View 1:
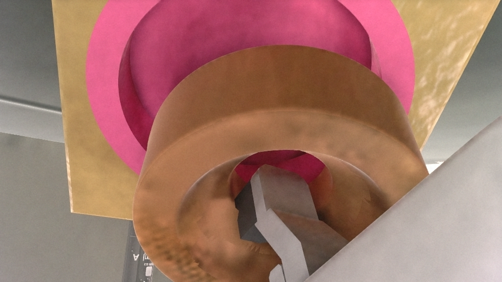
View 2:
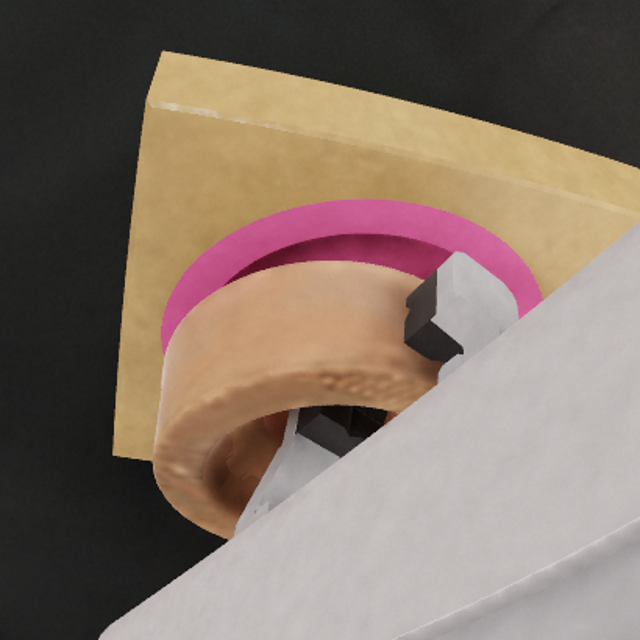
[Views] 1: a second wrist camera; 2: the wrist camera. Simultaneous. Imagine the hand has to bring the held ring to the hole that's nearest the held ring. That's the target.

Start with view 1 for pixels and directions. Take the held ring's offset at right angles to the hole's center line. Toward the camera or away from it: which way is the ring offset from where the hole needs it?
Away
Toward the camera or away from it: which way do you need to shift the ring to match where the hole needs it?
Toward
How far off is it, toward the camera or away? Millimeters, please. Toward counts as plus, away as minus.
-9.7 mm
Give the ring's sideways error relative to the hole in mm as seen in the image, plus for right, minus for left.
+9.1 mm
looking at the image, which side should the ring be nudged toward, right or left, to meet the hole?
left
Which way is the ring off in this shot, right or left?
It's off to the right.
